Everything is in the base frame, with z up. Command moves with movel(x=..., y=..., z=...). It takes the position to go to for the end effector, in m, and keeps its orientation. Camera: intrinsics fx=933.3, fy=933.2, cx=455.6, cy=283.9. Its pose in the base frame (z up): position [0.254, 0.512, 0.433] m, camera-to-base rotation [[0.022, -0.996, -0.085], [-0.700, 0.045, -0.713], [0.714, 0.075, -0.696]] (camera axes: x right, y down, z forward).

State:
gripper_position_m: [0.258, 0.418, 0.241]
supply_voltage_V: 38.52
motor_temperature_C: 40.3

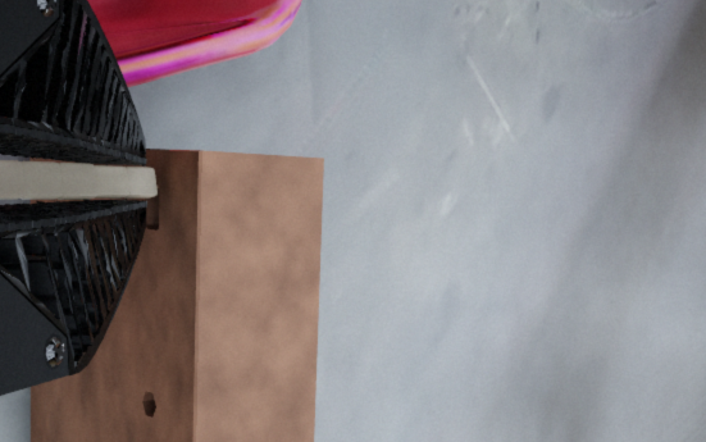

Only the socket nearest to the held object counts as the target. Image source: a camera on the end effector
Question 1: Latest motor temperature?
40.3 C
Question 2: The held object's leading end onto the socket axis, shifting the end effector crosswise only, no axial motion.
movel(x=0.253, y=0.418, z=0.238)
